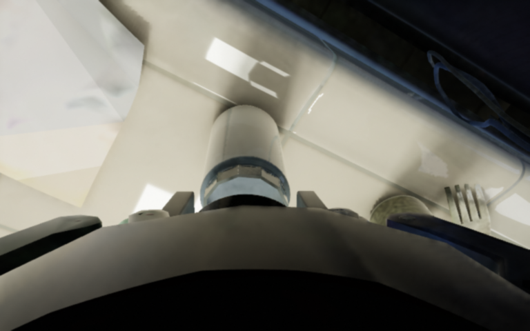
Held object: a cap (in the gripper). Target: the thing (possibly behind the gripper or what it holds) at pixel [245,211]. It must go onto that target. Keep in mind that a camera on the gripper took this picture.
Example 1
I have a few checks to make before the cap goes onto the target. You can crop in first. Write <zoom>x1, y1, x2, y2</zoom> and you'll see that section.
<zoom>140, 60, 380, 300</zoom>
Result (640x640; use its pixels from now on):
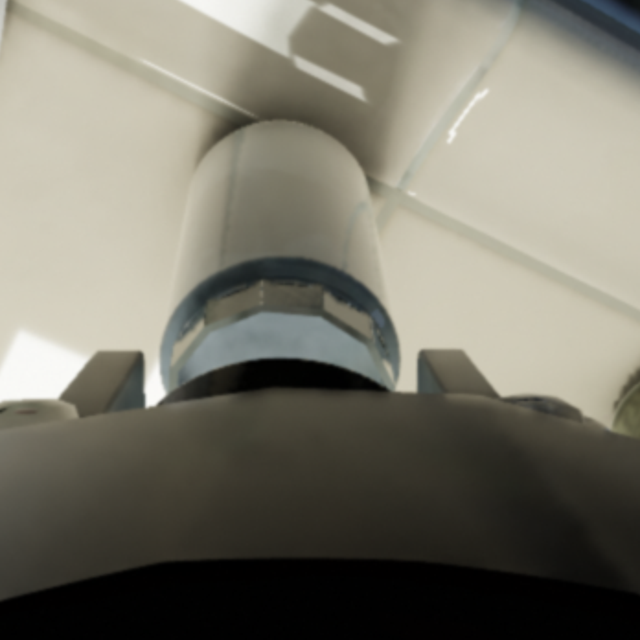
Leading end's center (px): (281, 491)
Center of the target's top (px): (280, 404)
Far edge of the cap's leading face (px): (282, 609)
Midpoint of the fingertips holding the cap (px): (281, 415)
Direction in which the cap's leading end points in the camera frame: [-0.04, -0.48, 0.88]

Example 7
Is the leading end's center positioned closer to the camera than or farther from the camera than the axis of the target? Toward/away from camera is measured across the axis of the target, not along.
Closer

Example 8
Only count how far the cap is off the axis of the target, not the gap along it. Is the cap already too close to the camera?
Yes
